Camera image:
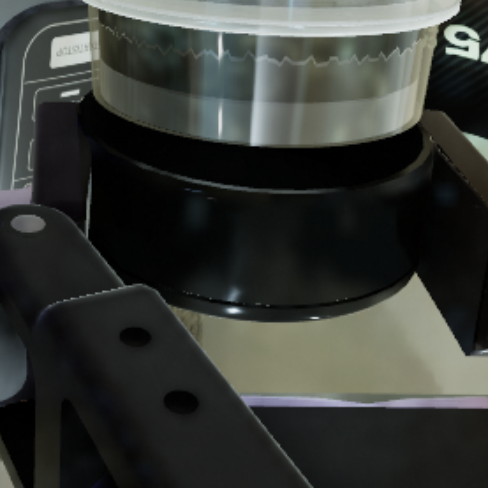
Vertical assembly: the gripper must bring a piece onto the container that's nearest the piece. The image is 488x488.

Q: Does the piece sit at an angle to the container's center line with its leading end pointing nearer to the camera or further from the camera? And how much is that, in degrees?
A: 3° nearer
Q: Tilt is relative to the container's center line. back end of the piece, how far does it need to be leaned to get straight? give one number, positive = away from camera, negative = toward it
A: -3°
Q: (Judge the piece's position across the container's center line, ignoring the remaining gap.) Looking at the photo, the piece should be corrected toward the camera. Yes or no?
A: Yes
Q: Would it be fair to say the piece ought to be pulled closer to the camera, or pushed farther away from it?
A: pulled
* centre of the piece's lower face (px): (250,117)
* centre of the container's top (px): (253,93)
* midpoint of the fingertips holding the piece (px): (235,153)
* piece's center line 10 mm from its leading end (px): (245,177)
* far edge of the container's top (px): (256,54)
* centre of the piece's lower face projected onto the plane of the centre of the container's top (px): (252,86)
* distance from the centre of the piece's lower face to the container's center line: 4 mm
